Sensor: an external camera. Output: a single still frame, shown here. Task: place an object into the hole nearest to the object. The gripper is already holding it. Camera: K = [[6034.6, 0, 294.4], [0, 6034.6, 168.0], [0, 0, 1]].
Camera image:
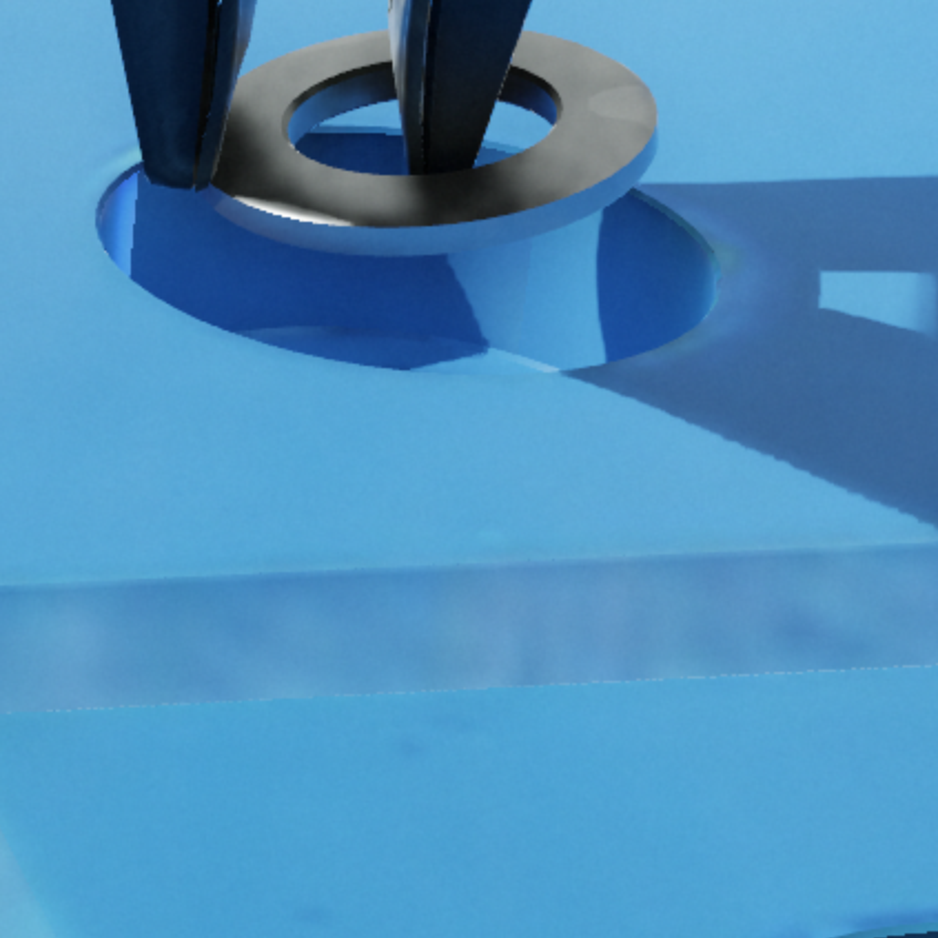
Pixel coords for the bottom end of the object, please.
(424, 154)
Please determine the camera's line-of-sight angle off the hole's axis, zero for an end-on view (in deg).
68
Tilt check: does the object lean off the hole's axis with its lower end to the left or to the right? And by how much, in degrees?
10° right
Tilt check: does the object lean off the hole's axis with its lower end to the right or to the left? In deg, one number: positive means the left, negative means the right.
-10
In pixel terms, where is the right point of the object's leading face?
(659, 145)
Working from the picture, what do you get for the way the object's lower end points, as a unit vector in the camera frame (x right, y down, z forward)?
[0.08, 0.90, 0.42]
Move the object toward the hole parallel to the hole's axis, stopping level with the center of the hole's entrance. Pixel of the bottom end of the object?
(414, 247)
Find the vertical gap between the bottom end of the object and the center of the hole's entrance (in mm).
6.5
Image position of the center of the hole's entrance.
(408, 244)
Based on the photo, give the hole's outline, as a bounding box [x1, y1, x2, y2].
[98, 128, 715, 371]
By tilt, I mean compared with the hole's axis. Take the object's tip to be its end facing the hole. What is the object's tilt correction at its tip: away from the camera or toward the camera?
The tip needs 4° toward the camera.
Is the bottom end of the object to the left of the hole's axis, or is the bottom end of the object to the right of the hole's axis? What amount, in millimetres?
0.4 mm right
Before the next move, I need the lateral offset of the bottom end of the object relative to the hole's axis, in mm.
0.6
